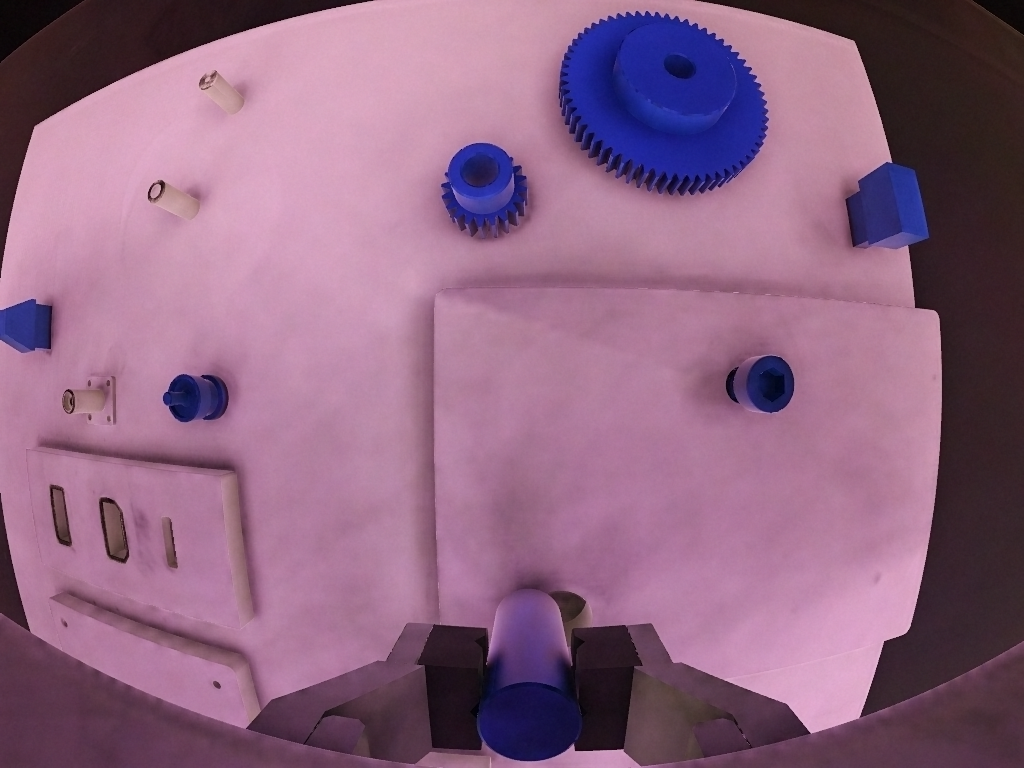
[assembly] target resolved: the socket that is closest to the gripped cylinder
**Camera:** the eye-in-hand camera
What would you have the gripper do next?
Tilt the gripped cylinder's tail end 7° away from the camera, pivoting on its leading end. Shift the gripped cylinder 8 mm right and 2 mm away from the camera. Then guide it straight in.
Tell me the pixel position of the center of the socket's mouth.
(559, 620)
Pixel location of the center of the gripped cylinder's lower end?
(528, 617)
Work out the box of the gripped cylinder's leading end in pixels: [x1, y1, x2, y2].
[495, 588, 560, 646]
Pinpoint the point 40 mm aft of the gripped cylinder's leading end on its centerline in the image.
(528, 697)
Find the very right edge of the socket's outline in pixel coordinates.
(592, 617)
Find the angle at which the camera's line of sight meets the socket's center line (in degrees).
28°
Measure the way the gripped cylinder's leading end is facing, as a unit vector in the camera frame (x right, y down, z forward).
[0.03, 0.12, 0.99]
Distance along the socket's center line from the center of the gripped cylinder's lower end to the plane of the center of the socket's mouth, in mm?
1 mm
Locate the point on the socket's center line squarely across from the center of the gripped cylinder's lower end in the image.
(559, 623)
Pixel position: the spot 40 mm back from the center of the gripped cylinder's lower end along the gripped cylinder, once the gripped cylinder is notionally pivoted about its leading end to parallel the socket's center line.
(526, 719)
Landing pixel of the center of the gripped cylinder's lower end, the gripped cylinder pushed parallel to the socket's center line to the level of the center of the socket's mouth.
(528, 615)
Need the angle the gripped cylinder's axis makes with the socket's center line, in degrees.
7°
